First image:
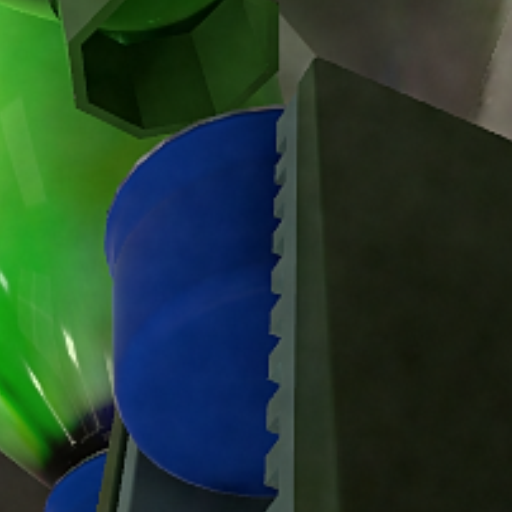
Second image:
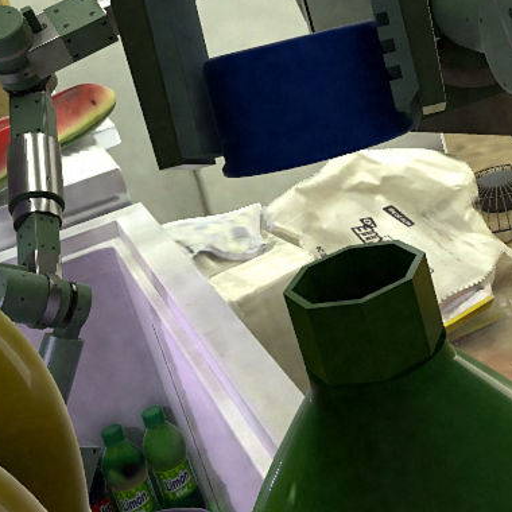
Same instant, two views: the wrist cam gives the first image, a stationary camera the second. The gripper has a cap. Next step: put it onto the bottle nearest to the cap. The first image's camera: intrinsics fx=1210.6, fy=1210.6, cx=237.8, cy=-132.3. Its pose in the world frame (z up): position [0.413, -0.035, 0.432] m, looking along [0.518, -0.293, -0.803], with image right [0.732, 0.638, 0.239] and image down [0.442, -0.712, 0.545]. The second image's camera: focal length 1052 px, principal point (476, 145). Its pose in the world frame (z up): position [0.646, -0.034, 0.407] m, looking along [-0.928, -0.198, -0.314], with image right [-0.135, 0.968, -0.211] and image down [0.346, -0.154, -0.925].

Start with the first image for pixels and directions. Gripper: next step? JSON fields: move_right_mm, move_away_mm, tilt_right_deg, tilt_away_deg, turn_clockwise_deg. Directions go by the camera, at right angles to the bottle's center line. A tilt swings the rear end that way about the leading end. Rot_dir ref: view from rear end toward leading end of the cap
{"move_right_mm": -3.7, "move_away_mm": -2.3, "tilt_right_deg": 8, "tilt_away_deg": 6, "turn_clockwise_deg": 0}
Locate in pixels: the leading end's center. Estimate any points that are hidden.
(269, 231)
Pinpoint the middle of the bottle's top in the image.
(176, 57)
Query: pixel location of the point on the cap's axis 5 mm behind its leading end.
(275, 272)
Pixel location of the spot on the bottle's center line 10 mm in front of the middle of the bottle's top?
(196, 121)
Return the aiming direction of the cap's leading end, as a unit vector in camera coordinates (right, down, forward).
[-0.08, -0.50, 0.86]
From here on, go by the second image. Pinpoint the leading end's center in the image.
(320, 149)
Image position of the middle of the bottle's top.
(354, 272)
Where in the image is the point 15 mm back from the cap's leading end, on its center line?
(296, 59)
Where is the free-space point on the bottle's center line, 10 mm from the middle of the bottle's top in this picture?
(339, 220)
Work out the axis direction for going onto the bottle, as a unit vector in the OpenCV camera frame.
[0.21, 0.93, 0.31]
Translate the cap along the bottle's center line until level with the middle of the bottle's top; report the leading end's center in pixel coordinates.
(357, 282)
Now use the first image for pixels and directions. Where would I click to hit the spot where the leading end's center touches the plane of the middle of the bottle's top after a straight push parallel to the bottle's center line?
(213, 61)
